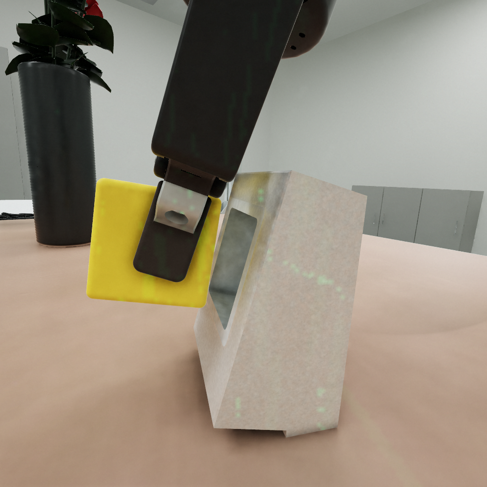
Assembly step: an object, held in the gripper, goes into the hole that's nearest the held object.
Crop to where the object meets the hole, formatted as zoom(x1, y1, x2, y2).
zoom(90, 180, 320, 410)
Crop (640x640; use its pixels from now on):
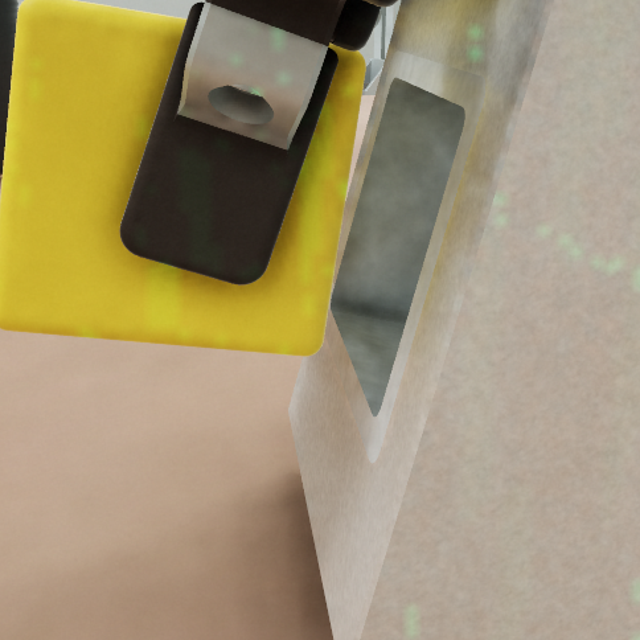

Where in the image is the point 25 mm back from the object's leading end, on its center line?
(195, 164)

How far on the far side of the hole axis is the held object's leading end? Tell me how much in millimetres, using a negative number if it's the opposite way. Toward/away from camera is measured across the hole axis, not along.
+4

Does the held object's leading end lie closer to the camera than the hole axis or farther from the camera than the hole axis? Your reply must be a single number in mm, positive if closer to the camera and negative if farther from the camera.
-4

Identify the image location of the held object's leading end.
(333, 182)

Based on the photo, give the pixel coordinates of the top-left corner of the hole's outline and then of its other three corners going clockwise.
(393, 75), (468, 109), (376, 424), (328, 305)

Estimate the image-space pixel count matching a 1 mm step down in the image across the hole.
5.4

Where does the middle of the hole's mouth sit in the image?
(385, 225)

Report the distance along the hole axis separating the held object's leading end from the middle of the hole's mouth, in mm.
11

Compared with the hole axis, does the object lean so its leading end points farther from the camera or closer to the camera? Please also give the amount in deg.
6° closer

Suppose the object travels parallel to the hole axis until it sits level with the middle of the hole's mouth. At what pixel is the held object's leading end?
(387, 195)

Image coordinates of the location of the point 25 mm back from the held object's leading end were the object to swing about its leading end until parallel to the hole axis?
(198, 151)

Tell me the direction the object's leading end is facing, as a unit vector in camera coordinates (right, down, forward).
[0.97, 0.13, 0.21]

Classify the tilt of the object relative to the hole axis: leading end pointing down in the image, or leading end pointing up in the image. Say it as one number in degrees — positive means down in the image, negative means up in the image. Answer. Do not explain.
-5

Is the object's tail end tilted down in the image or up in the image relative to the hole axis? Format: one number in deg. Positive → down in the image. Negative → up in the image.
+5

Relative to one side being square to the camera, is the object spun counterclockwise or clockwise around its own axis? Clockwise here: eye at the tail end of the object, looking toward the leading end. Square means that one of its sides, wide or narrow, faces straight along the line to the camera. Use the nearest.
Clockwise
